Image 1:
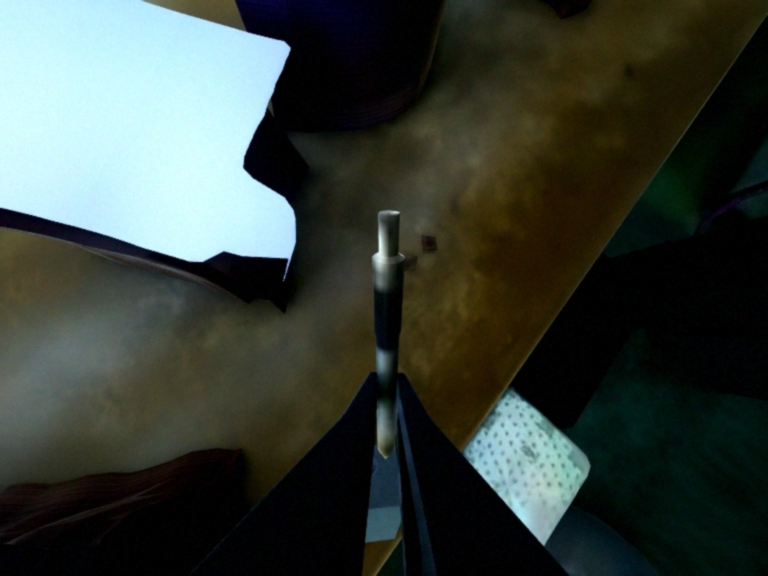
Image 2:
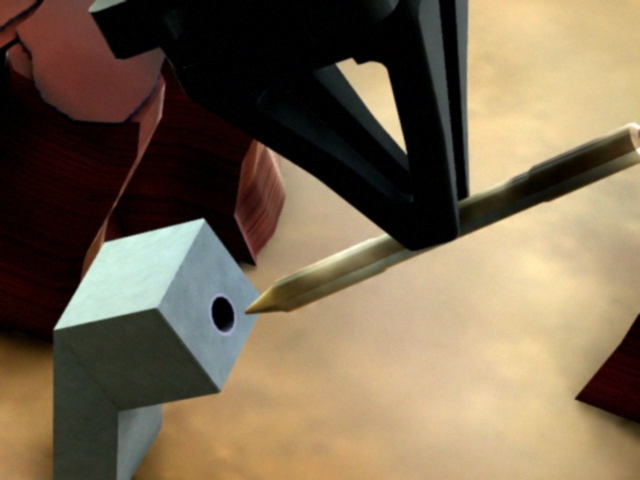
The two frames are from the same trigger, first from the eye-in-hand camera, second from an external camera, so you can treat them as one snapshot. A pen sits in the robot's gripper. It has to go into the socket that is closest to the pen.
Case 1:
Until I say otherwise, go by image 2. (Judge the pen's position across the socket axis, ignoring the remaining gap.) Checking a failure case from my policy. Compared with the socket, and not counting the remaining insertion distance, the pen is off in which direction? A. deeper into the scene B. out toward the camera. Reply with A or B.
B
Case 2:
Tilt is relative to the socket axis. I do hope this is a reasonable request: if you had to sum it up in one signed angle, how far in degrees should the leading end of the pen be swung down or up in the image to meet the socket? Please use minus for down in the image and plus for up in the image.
+10°
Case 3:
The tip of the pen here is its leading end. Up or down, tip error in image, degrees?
Down 10°
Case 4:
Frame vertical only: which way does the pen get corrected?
Toward the top
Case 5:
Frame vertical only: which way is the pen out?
Toward the bottom
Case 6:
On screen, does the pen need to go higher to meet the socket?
Yes
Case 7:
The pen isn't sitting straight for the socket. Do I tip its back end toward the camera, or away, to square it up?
Toward
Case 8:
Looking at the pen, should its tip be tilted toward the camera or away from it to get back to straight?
away
